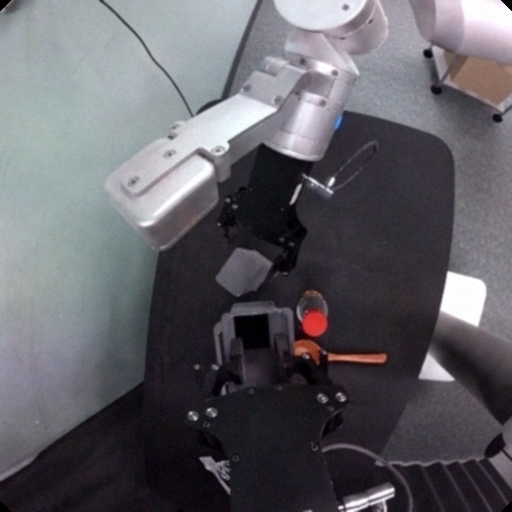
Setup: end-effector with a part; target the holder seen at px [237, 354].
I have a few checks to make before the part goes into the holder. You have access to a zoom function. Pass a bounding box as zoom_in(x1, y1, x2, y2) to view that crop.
zoom_in(130, 180, 340, 390)
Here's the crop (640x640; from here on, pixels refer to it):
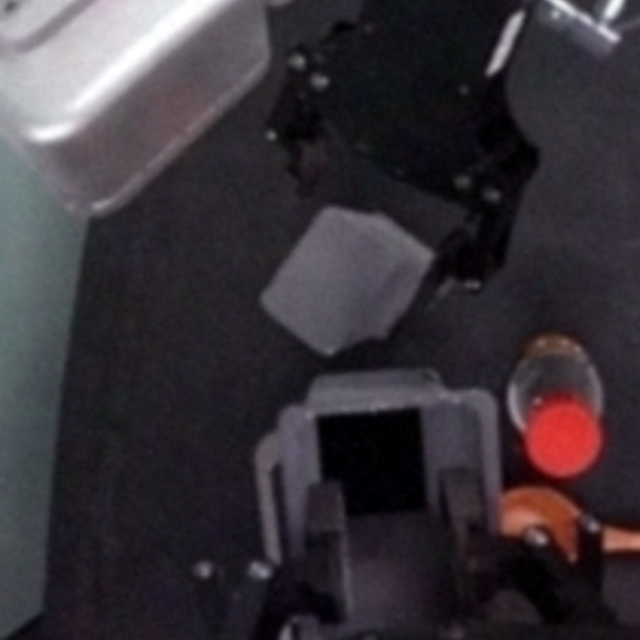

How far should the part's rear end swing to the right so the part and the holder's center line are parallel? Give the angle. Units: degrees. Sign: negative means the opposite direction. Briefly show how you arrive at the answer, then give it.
Leading end at (370, 444)
50 mm back along its center line: (378, 470)
If it were straight, that would be at (338, 481)
The difference has a component of 38.8 px to the right
At about 2.99 px/mm, that's 38.8 / 2.99 = 13.0 mm
Its rear end leans asin(13.0 / 50) = 15° that way, so its leading end points to the left
Answer: -15

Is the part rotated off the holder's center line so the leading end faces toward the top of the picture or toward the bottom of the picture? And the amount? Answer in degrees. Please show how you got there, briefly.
Leading end at (370, 444)
50 mm back along its center line: (378, 470)
If it were straight, that would be at (338, 481)
The difference has a component of 11.9 px toward the top of the picture
At about 2.87 px/mm, that's 11.9 / 2.87 = 4.1 mm
Its rear end leans asin(4.1 / 50) = 5° that way, so its leading end points toward the bottom of the picture
Answer: 5° down

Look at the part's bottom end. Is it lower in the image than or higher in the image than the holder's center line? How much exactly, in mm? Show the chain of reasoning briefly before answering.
Leading end at (370, 444), holder at (327, 531)
Gap along the axis ≈ 7.7 mm
Pushed straight in, it lands at (374, 440)
Its miss has a component of 94.7 px toward the top of the picture
Scale that way ≈ 2.28 px/mm
Offset = 94.7 / 2.28 = 41.5 mm
Answer: 41.5 mm higher

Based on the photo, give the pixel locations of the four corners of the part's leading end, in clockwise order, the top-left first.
(309, 376), (419, 367), (430, 510), (321, 519)

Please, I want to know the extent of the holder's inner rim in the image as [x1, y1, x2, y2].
[268, 460, 386, 597]

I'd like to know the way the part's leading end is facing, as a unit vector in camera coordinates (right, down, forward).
[-0.07, 0.11, 0.99]

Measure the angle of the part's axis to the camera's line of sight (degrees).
10

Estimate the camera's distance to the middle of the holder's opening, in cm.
32.0 cm
